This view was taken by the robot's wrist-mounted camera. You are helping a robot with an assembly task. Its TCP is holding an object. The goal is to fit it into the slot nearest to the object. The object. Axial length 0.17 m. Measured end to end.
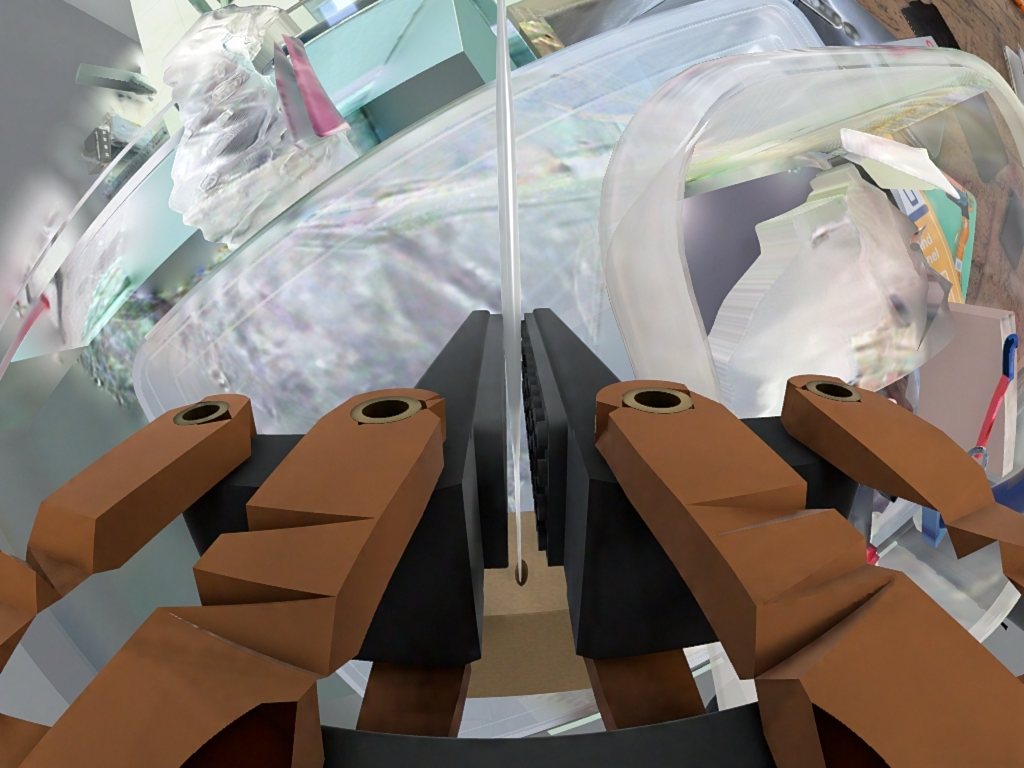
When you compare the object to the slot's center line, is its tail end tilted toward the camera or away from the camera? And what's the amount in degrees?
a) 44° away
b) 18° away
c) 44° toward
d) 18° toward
b
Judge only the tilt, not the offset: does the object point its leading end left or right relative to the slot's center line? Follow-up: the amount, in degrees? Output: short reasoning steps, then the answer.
Leading end at [520, 579]
50 mm back along its center line: [514, 383]
If it were straight, that would be at [508, 404]
The difference has a component of 7.1 px right
At about 4.77 px/mm, that's 7.1 / 4.77 = 1.5 mm
Its tail end leans asin(1.5 / 50) = 2° that way, so its leading end points left
Final answer: Left, 2°
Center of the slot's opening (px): [521, 572]
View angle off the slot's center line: 42°
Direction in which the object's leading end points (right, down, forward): [0.03, 0.99, 0.11]
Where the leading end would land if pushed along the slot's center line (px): [520, 580]
